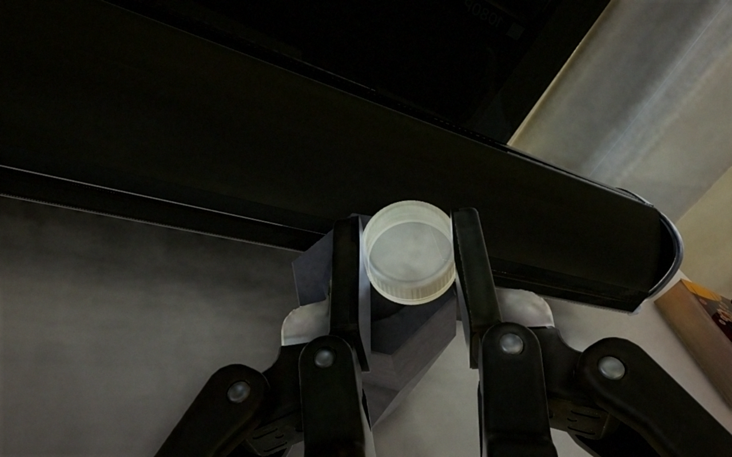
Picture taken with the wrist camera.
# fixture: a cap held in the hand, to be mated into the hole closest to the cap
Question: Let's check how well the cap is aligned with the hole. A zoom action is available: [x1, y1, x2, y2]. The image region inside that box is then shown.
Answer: [290, 130, 580, 420]
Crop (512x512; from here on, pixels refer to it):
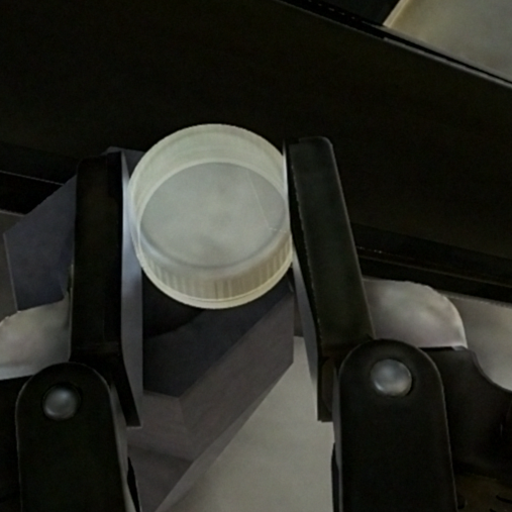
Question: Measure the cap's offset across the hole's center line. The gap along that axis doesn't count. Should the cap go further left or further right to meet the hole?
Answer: left
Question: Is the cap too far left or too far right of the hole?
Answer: right
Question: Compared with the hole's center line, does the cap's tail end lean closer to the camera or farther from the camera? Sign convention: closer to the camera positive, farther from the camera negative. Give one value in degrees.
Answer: +9.2
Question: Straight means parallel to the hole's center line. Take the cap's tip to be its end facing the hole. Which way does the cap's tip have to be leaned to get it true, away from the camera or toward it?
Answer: Toward
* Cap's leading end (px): (215, 230)
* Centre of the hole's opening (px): (141, 260)
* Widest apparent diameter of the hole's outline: 169 px
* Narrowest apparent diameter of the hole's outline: 144 px
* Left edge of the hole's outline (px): (58, 275)
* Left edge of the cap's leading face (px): (134, 245)
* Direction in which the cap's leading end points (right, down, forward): [0.13, 0.44, 0.89]
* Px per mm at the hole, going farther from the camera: 5.1
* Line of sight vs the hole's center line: 31.4°
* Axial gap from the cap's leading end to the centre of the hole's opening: 5.9 mm
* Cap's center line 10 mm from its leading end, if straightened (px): (210, 196)
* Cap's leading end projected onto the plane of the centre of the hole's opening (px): (217, 248)
